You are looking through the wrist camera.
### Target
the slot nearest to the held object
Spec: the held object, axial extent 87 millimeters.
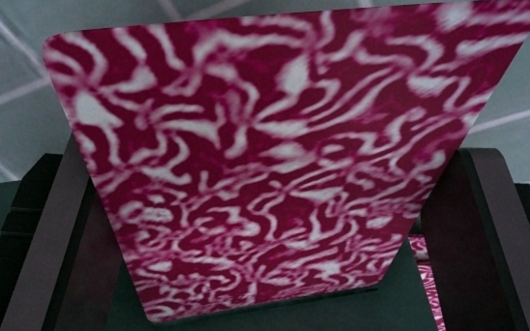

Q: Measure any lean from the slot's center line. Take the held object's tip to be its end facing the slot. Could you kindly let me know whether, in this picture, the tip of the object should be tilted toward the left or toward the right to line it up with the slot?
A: The tip should be tilted toward the left.

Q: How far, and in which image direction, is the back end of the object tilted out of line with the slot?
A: 2.2° to the left

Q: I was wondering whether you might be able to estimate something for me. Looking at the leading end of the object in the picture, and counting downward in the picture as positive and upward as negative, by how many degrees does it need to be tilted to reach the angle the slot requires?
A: -10.1°

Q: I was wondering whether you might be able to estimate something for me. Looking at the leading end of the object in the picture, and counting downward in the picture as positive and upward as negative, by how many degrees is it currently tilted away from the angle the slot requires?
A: +10.1°

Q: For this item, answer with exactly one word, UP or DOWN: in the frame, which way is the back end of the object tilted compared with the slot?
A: UP
